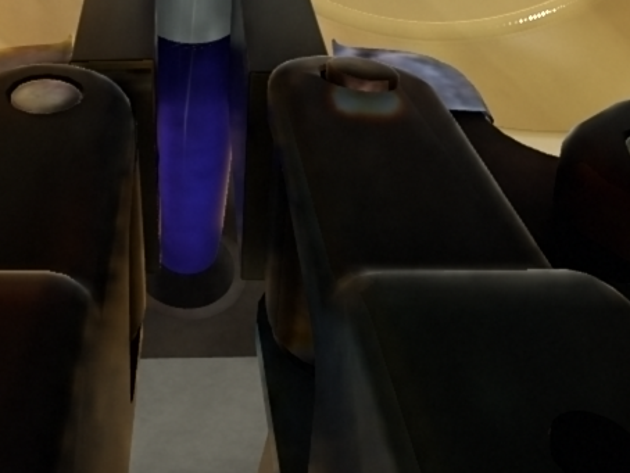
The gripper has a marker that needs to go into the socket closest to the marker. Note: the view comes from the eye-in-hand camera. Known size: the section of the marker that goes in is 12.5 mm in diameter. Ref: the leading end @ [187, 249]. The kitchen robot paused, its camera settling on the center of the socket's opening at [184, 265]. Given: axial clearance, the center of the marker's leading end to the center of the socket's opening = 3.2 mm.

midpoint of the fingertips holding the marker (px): [190, 8]
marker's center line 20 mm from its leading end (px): [189, 155]
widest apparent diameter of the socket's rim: 101 px
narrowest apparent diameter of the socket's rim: 81 px
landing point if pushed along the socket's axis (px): [185, 262]
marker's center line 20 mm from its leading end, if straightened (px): [198, 155]
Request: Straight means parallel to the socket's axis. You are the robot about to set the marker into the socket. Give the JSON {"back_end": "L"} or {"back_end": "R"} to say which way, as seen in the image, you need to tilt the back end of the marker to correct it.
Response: {"back_end": "R"}
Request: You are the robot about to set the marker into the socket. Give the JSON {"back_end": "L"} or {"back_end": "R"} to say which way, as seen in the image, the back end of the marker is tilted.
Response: {"back_end": "L"}
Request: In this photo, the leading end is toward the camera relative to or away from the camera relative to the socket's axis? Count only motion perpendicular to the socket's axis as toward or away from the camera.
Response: away
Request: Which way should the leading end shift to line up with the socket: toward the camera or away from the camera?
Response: toward
